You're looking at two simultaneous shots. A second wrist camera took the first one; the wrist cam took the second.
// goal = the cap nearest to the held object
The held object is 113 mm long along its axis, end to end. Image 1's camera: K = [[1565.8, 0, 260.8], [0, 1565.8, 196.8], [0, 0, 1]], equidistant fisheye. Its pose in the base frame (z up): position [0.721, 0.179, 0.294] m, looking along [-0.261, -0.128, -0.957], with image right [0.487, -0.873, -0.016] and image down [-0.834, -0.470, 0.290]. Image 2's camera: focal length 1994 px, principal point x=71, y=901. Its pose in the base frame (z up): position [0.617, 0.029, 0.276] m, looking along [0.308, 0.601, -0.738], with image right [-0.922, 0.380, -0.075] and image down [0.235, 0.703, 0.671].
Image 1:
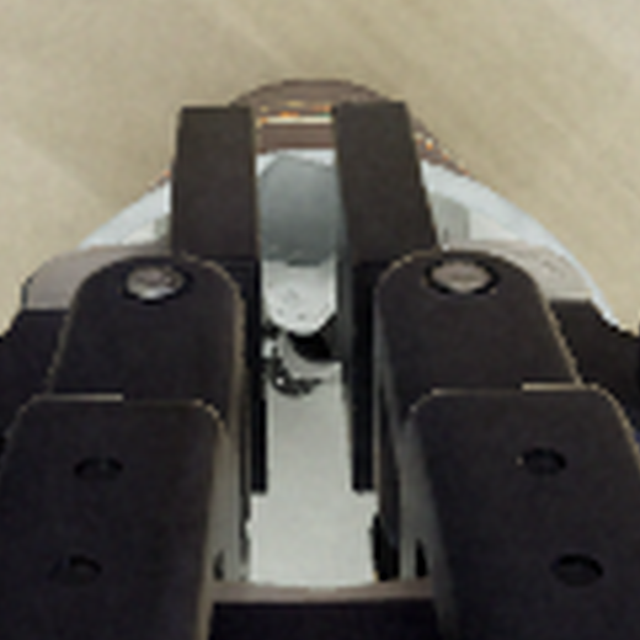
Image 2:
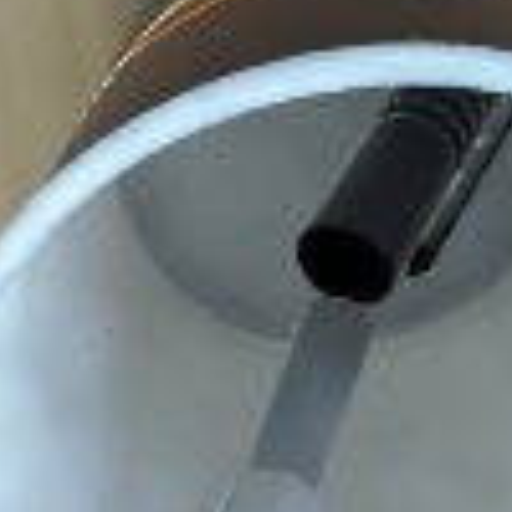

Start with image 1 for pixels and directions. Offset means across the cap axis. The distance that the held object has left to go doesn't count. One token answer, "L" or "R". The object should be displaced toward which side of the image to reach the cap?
R
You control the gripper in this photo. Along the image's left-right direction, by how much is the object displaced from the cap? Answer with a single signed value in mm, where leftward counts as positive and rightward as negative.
+3.9 mm
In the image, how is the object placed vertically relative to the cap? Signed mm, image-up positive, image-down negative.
+2.8 mm
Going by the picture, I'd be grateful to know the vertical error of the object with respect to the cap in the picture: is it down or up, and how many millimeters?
Up, 2.8 mm
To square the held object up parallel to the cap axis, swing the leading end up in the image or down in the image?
down
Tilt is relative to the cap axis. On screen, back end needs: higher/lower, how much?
Higher, 7°
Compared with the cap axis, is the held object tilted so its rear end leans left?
yes
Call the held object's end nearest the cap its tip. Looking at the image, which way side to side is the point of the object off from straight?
Right
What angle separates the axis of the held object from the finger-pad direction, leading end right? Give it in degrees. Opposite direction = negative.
1
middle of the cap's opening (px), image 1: x=323, y=327
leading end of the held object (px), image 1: x=302, y=305
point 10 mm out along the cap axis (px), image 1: x=331, y=316
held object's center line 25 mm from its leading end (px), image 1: x=301, y=292
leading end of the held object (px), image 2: x=337, y=325
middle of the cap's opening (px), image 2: x=343, y=266
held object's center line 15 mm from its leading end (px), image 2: x=302, y=421
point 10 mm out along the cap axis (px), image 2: x=307, y=327
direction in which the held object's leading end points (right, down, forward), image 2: [0.32, -0.85, 0.42]
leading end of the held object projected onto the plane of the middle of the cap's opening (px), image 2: x=353, y=298
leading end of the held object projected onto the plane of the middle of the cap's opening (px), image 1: x=299, y=310
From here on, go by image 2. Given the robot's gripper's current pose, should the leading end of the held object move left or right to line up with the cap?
left
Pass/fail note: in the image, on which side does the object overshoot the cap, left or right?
Right
